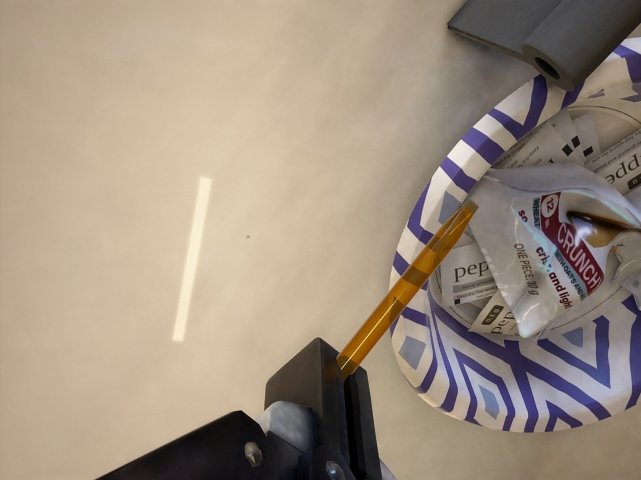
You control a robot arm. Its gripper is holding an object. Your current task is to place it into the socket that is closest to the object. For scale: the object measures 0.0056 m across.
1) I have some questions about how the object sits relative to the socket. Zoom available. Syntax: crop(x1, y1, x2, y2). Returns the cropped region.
crop(321, 20, 641, 340)
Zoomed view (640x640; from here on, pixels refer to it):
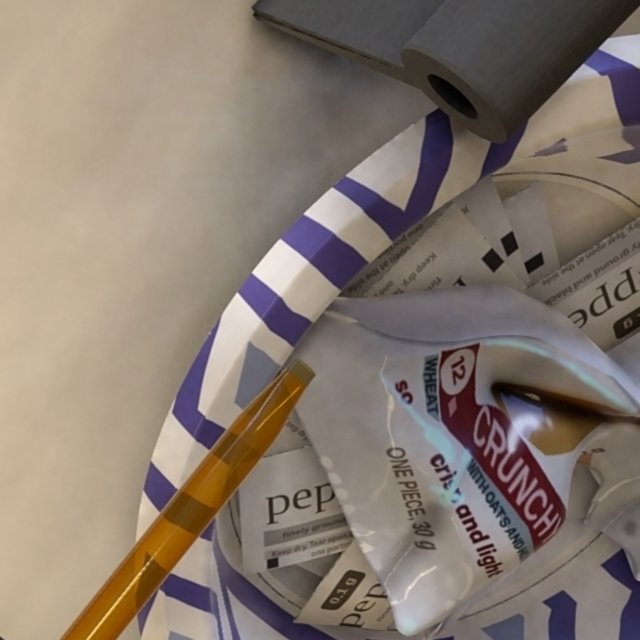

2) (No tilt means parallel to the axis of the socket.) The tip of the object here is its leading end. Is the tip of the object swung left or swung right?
It's swung left.

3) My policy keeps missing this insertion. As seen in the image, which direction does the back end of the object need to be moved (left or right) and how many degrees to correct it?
Left, 5.4 degrees

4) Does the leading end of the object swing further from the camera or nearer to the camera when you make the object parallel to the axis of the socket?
nearer

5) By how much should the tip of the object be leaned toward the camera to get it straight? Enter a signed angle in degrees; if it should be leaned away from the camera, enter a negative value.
11.6°

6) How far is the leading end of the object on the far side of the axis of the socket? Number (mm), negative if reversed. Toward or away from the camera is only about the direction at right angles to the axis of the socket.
-0.1

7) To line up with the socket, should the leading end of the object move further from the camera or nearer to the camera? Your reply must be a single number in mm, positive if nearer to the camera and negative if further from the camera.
-0.1

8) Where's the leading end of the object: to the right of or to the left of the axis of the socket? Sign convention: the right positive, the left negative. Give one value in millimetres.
10.0

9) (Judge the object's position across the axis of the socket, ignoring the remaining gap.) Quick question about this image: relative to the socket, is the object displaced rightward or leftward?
It's displaced rightward.
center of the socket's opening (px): [452, 96]
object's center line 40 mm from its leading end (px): [106, 616]
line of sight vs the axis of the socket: 76.2 deg
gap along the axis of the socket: 34.6 mm
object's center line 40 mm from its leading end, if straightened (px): [88, 587]
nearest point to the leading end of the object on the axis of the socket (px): [247, 311]
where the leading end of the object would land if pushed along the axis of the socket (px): [516, 151]
